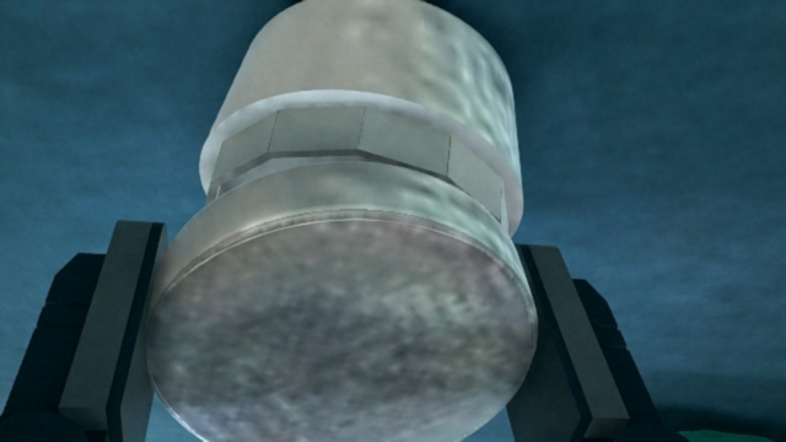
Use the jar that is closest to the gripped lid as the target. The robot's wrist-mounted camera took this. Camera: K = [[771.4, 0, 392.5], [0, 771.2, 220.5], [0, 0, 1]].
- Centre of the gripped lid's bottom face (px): [342, 307]
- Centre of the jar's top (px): [353, 244]
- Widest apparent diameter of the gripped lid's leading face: 367 px
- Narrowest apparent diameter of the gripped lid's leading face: 261 px
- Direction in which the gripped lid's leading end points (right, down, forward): [-0.09, -0.63, 0.77]
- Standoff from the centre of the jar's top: 11.3 mm
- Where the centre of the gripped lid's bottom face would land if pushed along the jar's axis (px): [352, 245]
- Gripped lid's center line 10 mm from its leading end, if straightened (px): [332, 367]
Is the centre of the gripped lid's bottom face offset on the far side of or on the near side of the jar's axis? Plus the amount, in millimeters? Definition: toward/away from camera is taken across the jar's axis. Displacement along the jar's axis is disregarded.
Far side, 0.2 mm
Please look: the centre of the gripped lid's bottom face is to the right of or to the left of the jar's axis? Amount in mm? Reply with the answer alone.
Left, 0.1 mm
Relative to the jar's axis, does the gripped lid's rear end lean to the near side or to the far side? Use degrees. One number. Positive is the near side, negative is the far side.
19
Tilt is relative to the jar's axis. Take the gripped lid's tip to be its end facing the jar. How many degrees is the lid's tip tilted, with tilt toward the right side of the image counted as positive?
-9°
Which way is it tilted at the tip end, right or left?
left
